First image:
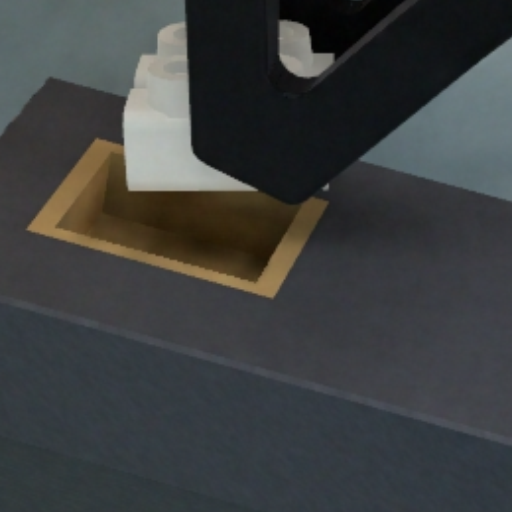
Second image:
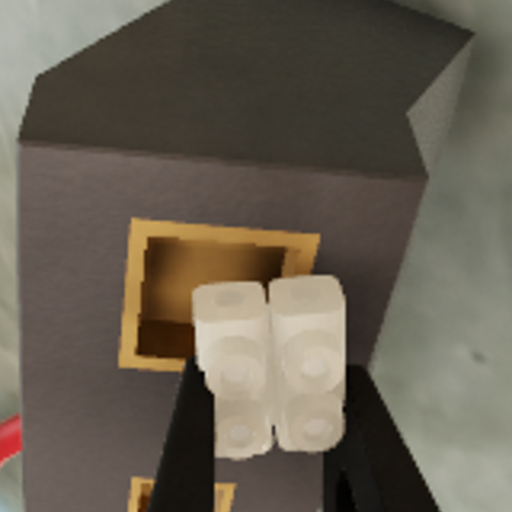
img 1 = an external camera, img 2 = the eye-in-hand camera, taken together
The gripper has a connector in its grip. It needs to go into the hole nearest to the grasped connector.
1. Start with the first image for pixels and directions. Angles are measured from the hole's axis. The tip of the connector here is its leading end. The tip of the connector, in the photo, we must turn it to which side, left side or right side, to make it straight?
left

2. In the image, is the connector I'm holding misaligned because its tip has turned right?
Yes

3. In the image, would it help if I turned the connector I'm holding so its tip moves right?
No

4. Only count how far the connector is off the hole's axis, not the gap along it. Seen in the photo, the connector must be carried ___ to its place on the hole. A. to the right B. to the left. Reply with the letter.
B

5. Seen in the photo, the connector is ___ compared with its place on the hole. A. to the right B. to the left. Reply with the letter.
A

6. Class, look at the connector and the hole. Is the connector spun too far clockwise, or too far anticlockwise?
anticlockwise

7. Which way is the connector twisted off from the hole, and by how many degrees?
Counterclockwise, 10.3°

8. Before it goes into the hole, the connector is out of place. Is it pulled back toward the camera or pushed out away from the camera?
Pushed out

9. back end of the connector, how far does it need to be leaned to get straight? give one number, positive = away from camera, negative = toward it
-2.6°

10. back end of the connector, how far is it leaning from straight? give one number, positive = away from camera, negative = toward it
+2.6°
